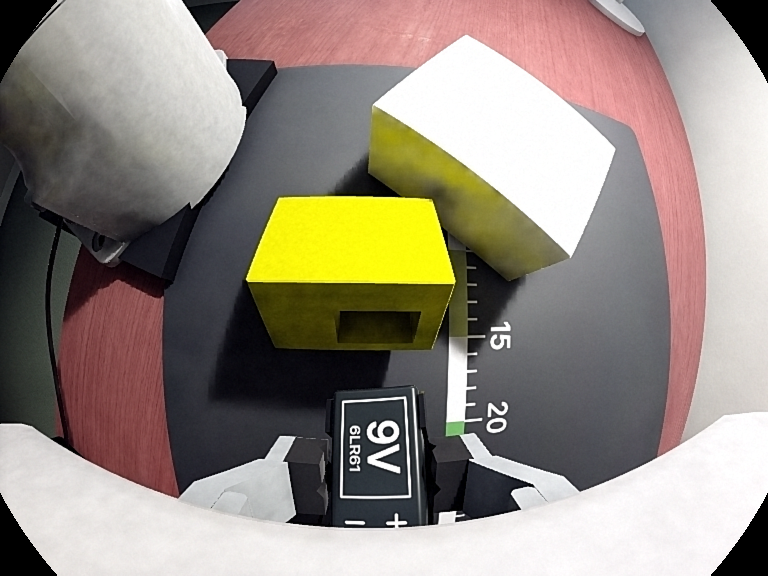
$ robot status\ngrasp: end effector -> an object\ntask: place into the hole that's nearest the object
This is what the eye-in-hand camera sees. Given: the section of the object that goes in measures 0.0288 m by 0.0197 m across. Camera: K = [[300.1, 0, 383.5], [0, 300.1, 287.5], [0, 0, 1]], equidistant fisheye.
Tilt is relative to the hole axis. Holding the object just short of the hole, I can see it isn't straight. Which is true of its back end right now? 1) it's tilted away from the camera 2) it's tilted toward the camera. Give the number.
1
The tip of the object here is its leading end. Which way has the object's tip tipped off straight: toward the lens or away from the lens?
Toward the lens, by 3°.
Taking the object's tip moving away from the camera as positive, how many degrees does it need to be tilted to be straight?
3°
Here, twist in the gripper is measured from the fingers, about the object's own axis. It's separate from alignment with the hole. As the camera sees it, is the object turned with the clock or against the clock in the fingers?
against
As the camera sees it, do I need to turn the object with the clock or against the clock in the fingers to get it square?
with
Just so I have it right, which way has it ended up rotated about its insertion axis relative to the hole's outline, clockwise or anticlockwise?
Anticlockwise
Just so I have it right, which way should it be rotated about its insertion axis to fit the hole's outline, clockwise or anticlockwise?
Clockwise
